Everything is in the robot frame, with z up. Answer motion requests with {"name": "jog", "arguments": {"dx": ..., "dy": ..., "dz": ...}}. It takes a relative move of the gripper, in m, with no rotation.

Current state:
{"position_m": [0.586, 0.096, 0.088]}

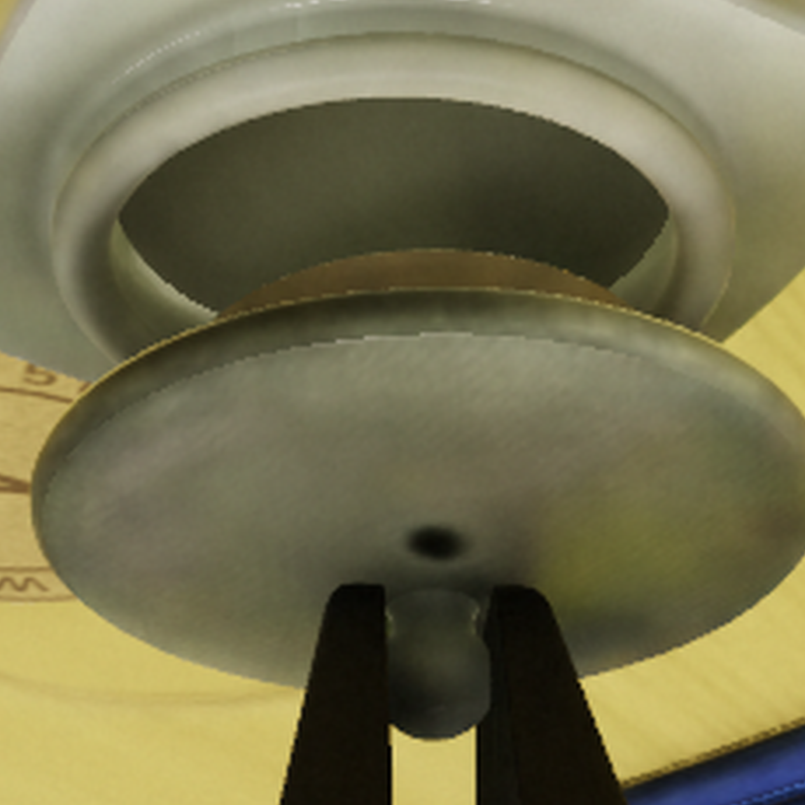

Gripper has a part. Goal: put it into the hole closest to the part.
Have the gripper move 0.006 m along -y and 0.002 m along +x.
{"name": "jog", "arguments": {"dx": 0.002, "dy": -0.006, "dz": 0.000}}

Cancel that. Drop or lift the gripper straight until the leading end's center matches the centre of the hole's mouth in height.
{"name": "jog", "arguments": {"dx": 0.000, "dy": 0.000, "dz": -0.003}}
